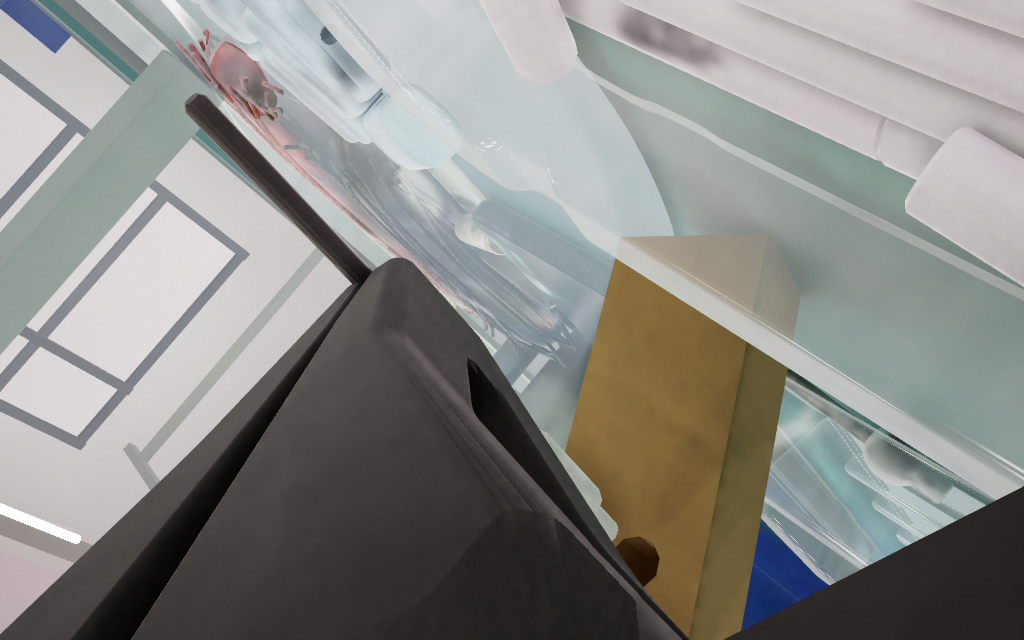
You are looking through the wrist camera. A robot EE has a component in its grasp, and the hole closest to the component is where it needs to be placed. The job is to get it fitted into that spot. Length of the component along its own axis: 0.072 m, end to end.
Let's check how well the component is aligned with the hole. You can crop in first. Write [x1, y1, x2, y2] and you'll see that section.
[560, 480, 700, 620]
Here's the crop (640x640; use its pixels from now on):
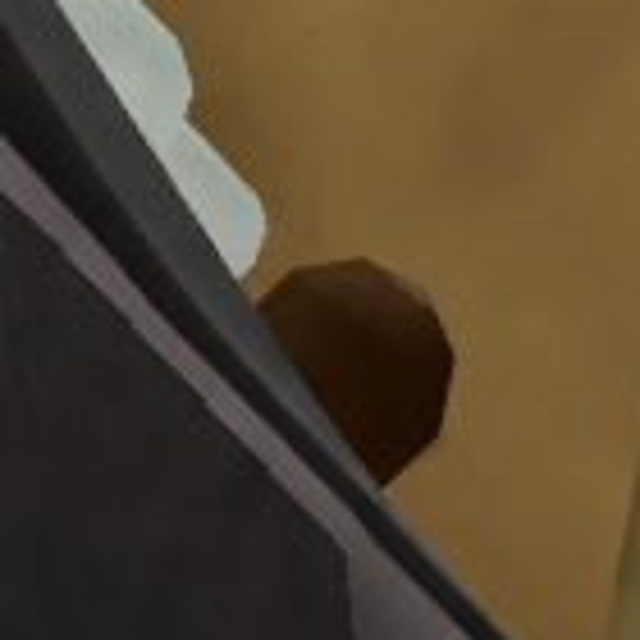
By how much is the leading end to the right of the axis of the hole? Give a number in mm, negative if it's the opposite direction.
-0.5
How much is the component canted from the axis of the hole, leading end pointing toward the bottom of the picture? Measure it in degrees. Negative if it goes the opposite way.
14
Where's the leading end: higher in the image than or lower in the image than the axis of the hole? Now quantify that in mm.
Higher, 1.7 mm
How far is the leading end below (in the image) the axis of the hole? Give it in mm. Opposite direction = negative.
-1.7
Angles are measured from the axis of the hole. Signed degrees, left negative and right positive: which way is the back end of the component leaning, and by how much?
-6°
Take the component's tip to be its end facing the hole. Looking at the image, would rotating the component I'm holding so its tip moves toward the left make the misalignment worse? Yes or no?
No
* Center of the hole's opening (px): (336, 377)
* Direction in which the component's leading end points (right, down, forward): [0.54, 0.63, 0.56]
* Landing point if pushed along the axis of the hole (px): (316, 320)
